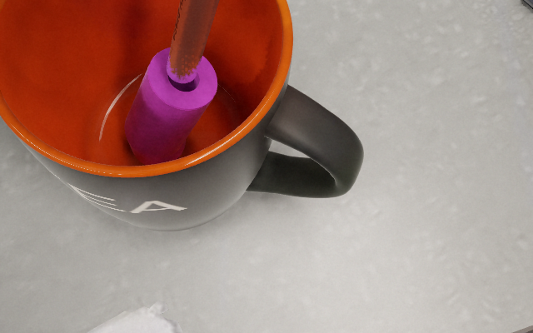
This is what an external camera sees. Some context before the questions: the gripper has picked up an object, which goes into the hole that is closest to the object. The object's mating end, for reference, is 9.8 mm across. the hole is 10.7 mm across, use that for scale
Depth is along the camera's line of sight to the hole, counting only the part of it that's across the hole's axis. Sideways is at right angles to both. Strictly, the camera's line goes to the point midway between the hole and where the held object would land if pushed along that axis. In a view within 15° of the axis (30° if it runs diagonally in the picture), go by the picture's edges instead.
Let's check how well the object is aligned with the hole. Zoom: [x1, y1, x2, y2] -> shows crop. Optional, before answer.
[130, 0, 250, 120]
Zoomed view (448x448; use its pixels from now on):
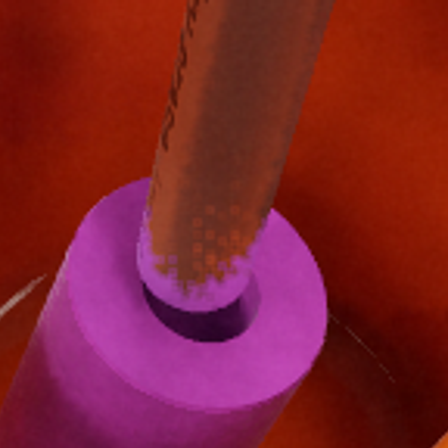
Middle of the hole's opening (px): (201, 288)
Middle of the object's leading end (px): (193, 264)
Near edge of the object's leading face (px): (169, 309)
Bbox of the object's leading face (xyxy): [135, 213, 250, 316]
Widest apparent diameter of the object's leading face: 117 px
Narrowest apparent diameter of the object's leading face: 100 px
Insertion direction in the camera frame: [-0.38, 0.36, 0.85]
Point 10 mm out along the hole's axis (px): (233, 231)
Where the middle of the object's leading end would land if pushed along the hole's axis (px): (176, 296)

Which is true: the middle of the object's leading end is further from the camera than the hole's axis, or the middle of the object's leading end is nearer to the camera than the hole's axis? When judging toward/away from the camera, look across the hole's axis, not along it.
Nearer

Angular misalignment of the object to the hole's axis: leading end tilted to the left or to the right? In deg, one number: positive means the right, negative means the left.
6

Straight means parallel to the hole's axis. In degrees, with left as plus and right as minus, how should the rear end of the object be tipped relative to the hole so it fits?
-6°

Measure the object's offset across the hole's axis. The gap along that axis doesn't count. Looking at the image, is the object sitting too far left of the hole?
Yes

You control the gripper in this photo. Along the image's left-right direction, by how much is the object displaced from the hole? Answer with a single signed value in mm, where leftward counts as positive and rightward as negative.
+1.6 mm

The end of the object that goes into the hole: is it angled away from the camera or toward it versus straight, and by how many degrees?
Away from the camera, 5°

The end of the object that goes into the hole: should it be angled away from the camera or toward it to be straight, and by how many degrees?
Toward the camera, 5°
